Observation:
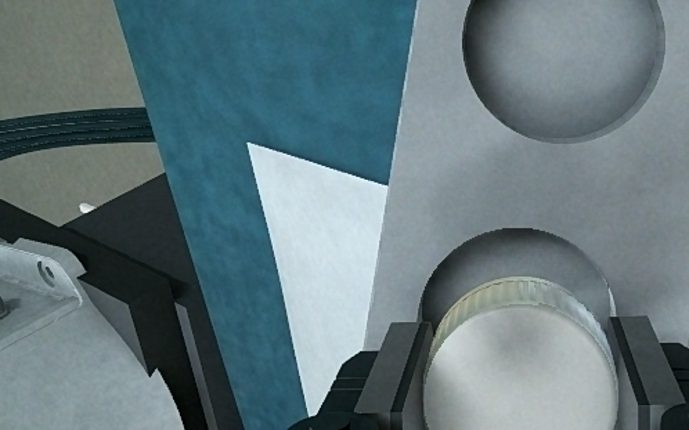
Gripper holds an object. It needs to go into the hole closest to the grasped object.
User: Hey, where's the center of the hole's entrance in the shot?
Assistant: (517, 326)

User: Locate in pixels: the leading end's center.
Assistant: (520, 366)

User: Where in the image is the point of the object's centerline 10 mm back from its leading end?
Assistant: (520, 386)

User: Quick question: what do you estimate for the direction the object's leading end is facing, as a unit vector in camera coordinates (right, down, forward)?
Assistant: [-0.01, -0.02, 1.00]

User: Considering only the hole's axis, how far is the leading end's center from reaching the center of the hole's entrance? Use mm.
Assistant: 12.3 mm

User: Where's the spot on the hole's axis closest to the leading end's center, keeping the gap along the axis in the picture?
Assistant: (517, 348)

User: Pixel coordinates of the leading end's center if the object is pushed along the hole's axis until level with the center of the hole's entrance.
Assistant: (519, 343)

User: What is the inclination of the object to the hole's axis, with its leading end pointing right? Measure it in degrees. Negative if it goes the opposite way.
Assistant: 0

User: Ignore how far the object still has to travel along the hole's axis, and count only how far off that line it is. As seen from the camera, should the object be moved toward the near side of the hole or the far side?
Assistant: near

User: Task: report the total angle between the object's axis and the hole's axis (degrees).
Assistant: 2°
